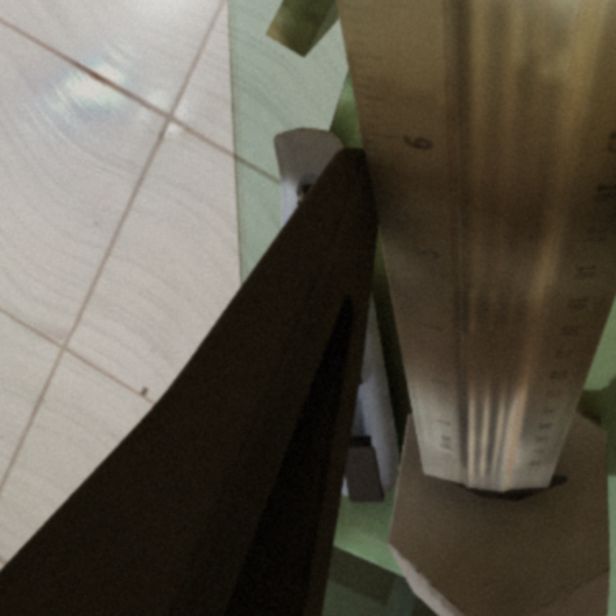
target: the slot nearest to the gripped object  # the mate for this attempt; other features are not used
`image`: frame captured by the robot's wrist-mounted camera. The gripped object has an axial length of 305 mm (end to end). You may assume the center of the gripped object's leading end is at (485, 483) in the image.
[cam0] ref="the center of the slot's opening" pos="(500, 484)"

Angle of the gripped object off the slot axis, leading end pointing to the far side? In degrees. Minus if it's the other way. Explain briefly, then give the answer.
Leading end at (485, 483)
50 mm back along its center line: (489, 427)
If it were straight, that would be at (464, 396)
The difference has a component of 35.3 px to the near side
At about 4.98 px/mm, that's 35.3 / 4.98 = 7.1 mm
Its back end leans asin(7.1 / 50) = 8° that way, so its leading end points to the far side
So: 8
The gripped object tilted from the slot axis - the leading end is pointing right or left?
left
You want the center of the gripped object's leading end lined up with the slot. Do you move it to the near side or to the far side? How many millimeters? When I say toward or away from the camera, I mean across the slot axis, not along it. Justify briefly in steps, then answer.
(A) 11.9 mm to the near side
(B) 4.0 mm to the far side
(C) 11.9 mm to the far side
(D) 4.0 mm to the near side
Leading end at (485, 483), slot at (500, 484)
Gap along the axis ≈ 16.0 mm
Pushed straight in, it lands at (490, 504)
Its miss has a component of 16.8 px to the near side
Scale that way ≈ 4.15 px/mm
Offset = 16.8 / 4.15 = 4.0 mm
So: B
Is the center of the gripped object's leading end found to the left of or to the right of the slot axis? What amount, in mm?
left, 3.8 mm
